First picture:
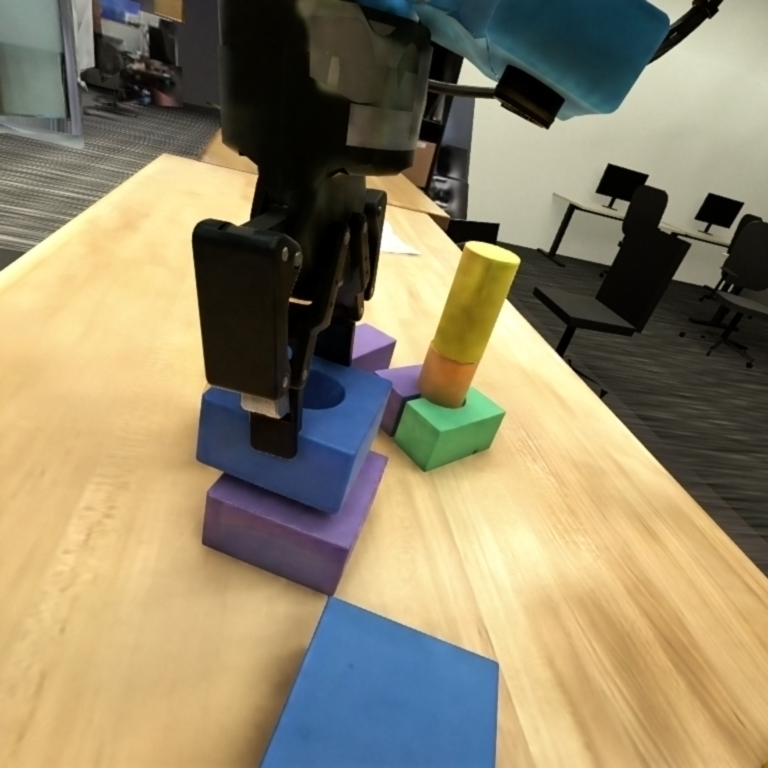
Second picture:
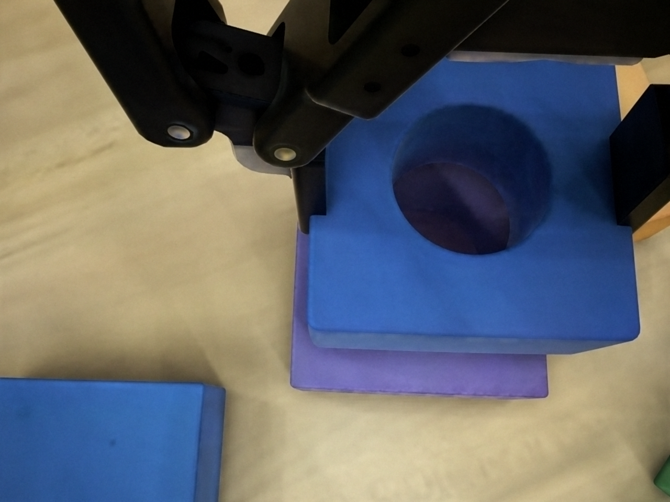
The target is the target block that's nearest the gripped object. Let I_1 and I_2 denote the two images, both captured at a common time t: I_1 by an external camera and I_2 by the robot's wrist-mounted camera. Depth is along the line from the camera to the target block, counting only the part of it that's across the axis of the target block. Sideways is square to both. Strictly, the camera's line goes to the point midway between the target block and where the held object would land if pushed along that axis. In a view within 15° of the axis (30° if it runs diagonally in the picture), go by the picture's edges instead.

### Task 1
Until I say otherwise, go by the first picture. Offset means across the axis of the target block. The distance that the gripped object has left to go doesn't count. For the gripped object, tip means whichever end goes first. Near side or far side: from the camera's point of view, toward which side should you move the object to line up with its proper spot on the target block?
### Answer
Near side
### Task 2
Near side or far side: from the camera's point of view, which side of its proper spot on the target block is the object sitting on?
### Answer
Far side
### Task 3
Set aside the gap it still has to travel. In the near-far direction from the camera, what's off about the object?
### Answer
It's too far from the camera.
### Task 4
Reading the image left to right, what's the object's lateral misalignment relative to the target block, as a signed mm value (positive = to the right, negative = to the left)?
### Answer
-9.6 mm
